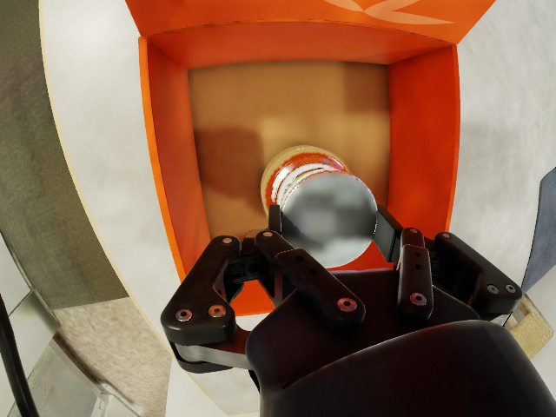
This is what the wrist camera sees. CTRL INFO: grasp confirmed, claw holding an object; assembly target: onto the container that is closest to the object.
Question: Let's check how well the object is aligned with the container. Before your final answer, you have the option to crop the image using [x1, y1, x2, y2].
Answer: [250, 110, 390, 250]
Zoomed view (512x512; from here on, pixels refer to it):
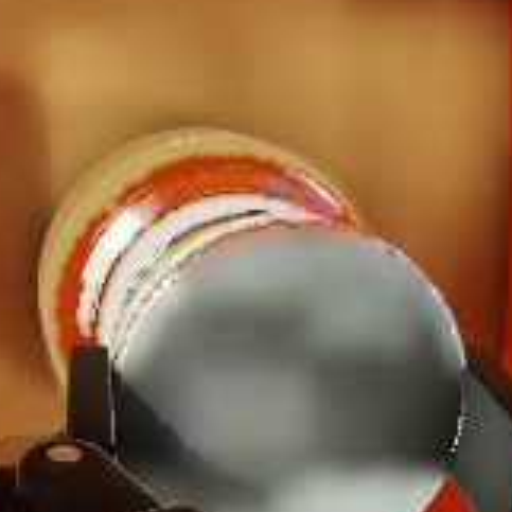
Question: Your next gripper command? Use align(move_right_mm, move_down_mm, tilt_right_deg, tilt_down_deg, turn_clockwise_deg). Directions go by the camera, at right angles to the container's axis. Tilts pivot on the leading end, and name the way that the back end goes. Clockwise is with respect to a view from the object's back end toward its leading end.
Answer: align(2.1, 1.8, 8, 8, 0)
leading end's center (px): x=282, y=389
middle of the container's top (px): x=250, y=349
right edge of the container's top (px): x=379, y=343
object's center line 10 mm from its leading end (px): x=292, y=402
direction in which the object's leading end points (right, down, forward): [0.00, -0.19, 0.98]
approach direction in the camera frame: [-0.13, -0.33, 0.94]
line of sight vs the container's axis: 25°
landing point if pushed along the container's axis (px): x=241, y=341
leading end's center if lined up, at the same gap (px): x=292, y=398
